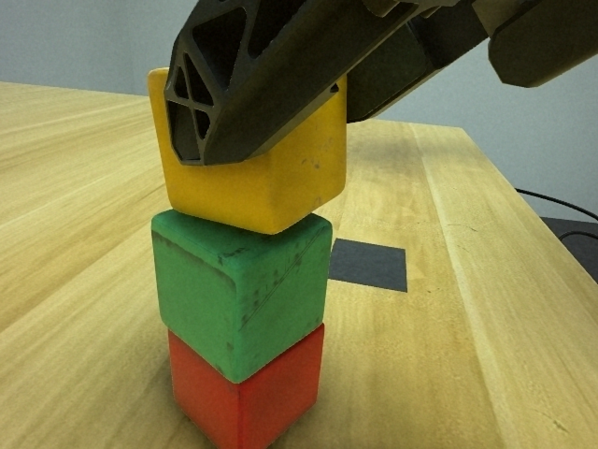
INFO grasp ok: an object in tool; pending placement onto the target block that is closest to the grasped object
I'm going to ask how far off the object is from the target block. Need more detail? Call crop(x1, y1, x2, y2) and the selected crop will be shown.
crop(100, 30, 450, 380)
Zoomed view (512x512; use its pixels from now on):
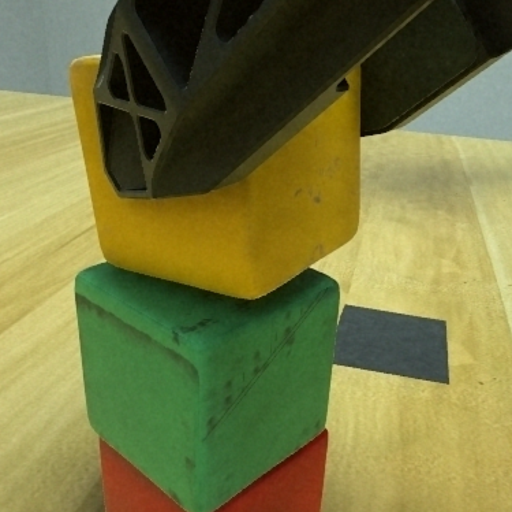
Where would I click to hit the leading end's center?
[236, 250]
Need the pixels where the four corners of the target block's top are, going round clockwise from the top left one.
[68, 269], [217, 227], [345, 279], [198, 346]
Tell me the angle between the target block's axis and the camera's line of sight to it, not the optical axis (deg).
66
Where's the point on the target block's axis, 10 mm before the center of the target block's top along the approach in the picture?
[210, 228]
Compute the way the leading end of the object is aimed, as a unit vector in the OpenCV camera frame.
[0.04, 0.91, 0.40]
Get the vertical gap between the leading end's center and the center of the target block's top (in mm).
3
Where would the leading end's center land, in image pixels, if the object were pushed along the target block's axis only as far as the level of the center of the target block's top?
[235, 263]
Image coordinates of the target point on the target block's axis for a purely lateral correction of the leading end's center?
[209, 260]
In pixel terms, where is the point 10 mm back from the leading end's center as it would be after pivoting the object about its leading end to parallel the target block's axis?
[237, 205]
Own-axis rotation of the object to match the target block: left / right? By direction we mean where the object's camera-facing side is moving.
left
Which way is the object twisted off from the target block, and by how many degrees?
Counterclockwise, 8°
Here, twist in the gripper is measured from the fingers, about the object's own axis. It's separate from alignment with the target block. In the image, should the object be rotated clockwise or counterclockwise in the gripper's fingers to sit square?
clockwise
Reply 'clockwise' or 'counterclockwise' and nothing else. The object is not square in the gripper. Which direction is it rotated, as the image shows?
counterclockwise
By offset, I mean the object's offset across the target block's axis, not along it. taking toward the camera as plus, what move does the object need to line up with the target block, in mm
+6 mm
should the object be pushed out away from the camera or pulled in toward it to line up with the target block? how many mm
pulled in toward the camera, 6 mm
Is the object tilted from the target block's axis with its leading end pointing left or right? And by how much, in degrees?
6 deg right
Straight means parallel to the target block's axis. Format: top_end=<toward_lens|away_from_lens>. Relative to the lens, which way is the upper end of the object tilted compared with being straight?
top_end=away_from_lens
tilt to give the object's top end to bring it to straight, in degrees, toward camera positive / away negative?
+2°
